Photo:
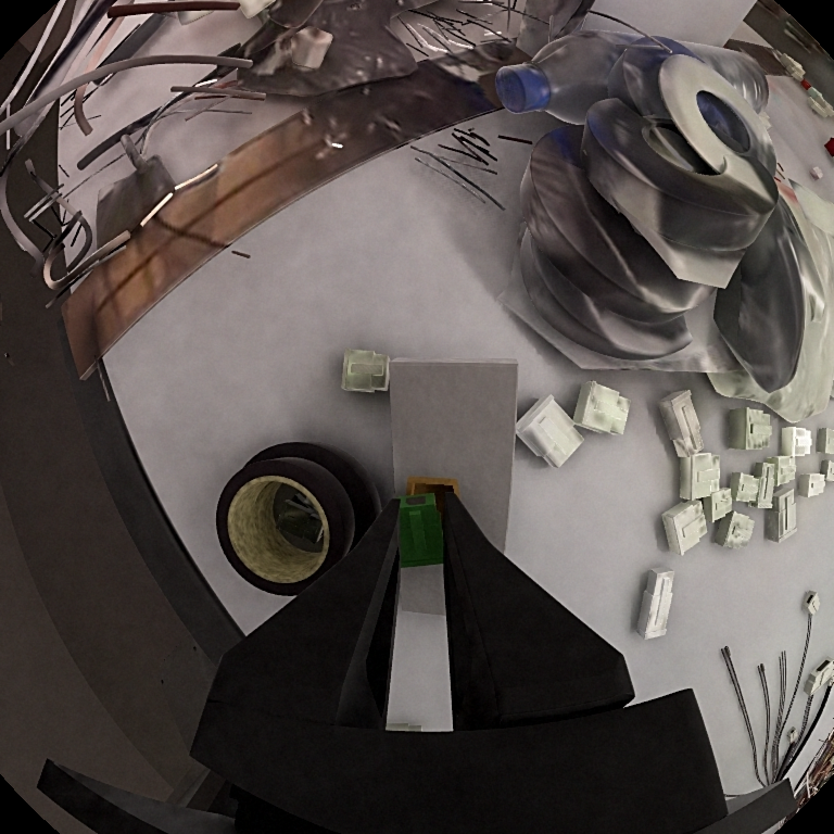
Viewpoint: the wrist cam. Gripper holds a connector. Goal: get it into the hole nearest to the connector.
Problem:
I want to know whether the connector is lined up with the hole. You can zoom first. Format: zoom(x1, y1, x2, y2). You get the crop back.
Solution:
zoom(360, 460, 480, 580)
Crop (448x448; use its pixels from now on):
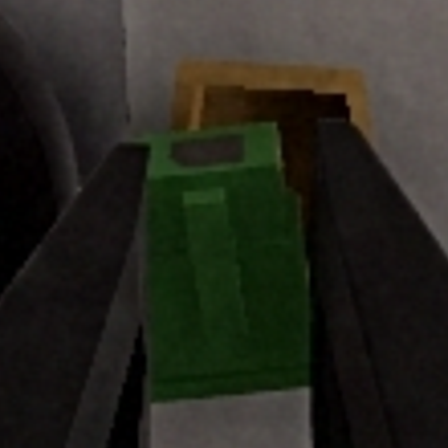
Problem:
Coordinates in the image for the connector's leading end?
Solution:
[220, 233]
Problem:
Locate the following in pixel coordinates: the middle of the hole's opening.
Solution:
[270, 202]
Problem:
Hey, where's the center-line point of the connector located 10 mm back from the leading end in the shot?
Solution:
[218, 298]
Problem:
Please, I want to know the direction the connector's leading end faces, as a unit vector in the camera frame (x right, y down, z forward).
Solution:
[0.02, -0.26, 0.96]
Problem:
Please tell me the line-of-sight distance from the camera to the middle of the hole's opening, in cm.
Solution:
12.2 cm
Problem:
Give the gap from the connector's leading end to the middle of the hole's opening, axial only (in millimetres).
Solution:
2.3
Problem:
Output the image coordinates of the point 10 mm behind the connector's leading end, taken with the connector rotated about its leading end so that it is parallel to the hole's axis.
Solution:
[196, 299]
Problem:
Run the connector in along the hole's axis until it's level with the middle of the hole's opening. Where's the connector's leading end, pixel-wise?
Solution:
[225, 219]
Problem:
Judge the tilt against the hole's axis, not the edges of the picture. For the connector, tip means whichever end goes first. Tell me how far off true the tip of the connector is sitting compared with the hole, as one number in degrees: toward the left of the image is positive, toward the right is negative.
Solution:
9°
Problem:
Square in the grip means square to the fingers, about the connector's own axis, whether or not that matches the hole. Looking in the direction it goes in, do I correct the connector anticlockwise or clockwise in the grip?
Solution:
clockwise
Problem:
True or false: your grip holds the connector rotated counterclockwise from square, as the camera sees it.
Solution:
True
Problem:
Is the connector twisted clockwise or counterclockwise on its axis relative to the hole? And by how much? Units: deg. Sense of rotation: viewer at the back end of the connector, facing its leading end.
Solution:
7° counterclockwise
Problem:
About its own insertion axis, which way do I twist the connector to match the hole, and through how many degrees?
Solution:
Clockwise, through 7 degrees.
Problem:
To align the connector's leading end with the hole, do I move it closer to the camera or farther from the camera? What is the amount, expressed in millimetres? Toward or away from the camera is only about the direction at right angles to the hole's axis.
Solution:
3.1 mm closer
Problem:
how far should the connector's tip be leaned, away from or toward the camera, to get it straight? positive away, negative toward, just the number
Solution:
-4°
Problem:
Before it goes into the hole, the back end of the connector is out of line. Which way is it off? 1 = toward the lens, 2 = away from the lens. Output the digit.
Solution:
1
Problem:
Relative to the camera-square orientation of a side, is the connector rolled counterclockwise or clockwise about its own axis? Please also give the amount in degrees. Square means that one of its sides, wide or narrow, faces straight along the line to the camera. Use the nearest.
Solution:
9° counterclockwise
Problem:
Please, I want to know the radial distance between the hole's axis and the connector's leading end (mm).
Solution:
4.5
